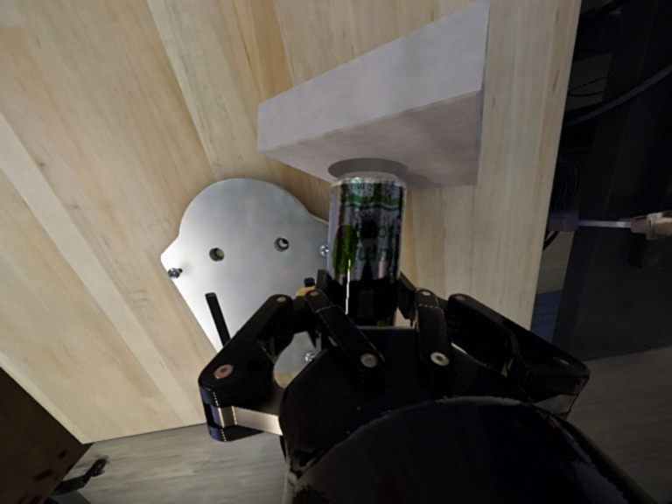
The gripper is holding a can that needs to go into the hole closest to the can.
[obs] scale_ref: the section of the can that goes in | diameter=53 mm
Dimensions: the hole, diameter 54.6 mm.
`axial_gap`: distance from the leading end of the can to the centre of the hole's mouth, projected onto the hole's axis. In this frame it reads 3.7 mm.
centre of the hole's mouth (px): (367, 172)
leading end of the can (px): (368, 179)
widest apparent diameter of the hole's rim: 81 px
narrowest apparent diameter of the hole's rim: 25 px
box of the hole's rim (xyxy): [327, 157, 409, 182]
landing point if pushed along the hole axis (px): (368, 174)
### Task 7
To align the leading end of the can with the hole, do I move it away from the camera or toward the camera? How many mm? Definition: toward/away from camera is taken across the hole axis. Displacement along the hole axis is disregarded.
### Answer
Hard to tell from this view: probably between 11.0 mm toward and 1.0 mm toward. I'd look again from closer, or from another side.
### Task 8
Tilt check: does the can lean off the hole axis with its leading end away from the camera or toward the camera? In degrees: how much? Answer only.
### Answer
toward, 1°
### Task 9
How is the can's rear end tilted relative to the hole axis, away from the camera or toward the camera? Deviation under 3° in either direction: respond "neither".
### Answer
neither
